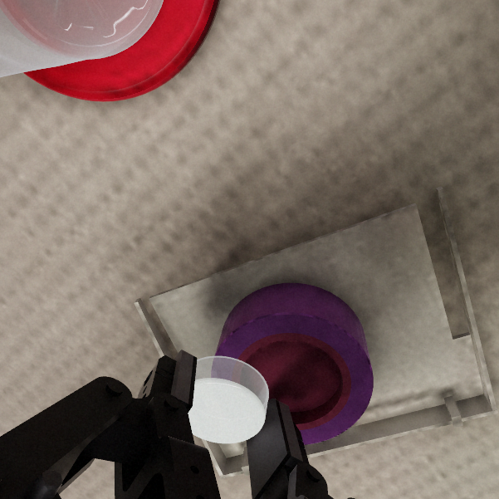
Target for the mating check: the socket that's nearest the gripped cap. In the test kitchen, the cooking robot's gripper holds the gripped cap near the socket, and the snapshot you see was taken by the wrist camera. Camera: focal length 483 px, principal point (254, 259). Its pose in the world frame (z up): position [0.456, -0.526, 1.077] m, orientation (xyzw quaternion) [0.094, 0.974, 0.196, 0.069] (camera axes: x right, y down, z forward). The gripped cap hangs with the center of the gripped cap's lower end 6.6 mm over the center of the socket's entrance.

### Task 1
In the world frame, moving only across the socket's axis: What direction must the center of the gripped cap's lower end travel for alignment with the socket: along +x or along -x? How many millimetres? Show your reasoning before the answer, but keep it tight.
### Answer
Move right ≈ 27.3 mm, along [-0.95, 0.32, 0.00]
Move farther from the camera ≈ -2.7 mm, along [0.32, 0.95, 0.00]
x: 27.3 × -0.95 + -2.7 × 0.32 = -26.8 mm
Answer: 26.8 mm -x
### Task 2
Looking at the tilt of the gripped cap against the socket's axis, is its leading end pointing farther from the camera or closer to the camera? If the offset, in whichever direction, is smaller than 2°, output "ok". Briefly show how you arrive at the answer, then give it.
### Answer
If it were straight, the gripped cap would be seen about 39° from end-on
It's seen about 49° from end-on
Its rear end leans 49 - 39 = 10° farther from the camera, so its leading end points closer to the camera
Answer: Closer
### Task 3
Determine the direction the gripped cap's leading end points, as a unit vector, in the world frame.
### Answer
[-0.06, -0.15, -0.99]
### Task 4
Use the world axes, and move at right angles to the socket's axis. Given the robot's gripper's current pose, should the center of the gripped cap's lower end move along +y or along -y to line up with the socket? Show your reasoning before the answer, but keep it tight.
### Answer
Move right ≈ 27.3 mm, along [-0.95, 0.32, 0.00]
Move farther from the camera ≈ -2.7 mm, along [0.32, 0.95, 0.00]
y: 27.3 × 0.32 + -2.7 × 0.95 = 6.2 mm
Answer: +y
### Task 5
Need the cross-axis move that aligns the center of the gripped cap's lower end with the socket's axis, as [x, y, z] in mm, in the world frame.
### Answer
[-26.7, 6.1, 0.0]
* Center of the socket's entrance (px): (290, 384)
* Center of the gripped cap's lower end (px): (223, 389)
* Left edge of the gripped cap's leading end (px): (179, 382)
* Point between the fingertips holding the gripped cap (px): (222, 403)
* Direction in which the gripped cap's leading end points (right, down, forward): [0.12, -0.53, 0.84]
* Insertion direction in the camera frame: [0.10, -0.39, 0.91]
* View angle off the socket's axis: 38°
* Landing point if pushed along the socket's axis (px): (226, 379)
